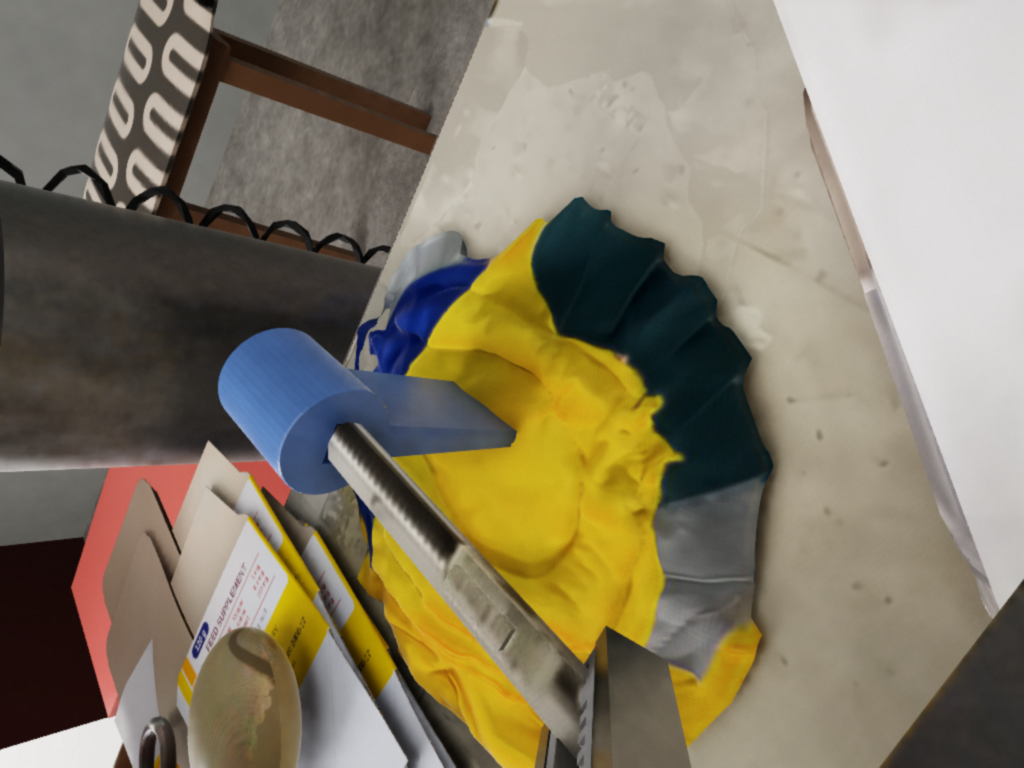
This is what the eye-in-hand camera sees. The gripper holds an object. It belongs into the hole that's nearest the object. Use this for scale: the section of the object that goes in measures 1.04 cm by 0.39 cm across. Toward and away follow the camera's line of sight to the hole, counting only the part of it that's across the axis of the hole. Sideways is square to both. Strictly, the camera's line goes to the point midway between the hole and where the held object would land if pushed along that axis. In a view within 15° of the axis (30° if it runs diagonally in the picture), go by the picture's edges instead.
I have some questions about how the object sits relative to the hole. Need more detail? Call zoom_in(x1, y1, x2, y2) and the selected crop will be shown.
zoom_in(280, 370, 450, 540)
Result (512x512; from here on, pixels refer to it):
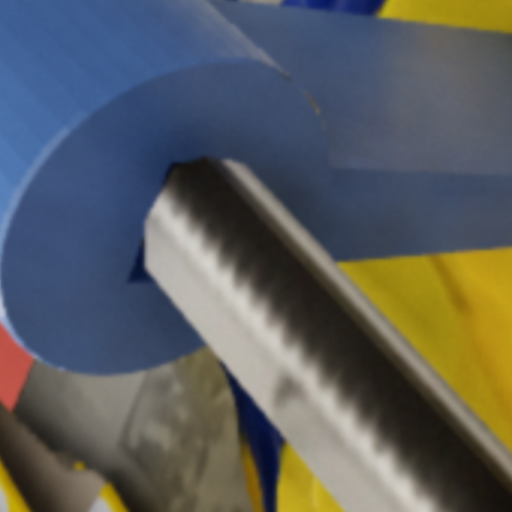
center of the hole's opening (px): [173, 222]
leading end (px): [179, 197]
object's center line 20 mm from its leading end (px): [304, 341]
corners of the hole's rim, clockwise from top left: [170, 162], [220, 163], [176, 280], [127, 282]
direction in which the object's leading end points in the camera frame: [-0.62, -0.48, 0.62]
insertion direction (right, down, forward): [-0.66, -0.47, 0.59]
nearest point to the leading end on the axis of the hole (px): [178, 228]
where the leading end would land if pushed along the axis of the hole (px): [174, 192]

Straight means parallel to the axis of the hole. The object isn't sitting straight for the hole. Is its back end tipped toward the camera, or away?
Toward

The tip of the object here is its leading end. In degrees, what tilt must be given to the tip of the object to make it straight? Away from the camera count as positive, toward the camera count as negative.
-2°

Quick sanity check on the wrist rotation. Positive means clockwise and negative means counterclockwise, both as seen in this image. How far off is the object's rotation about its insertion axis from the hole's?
8°

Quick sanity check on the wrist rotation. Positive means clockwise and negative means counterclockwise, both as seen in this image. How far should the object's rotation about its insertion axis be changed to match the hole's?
-8°

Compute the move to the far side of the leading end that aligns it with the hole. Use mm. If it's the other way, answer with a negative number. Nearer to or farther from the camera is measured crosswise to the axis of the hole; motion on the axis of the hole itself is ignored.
2.5

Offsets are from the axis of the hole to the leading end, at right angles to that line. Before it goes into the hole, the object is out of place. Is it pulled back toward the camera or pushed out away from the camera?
Pulled back

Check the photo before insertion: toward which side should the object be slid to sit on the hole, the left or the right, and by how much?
The left, 1.7 mm

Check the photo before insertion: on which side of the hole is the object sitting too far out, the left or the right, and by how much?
The right, 1.7 mm

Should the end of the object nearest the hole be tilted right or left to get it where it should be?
left
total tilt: 3 deg
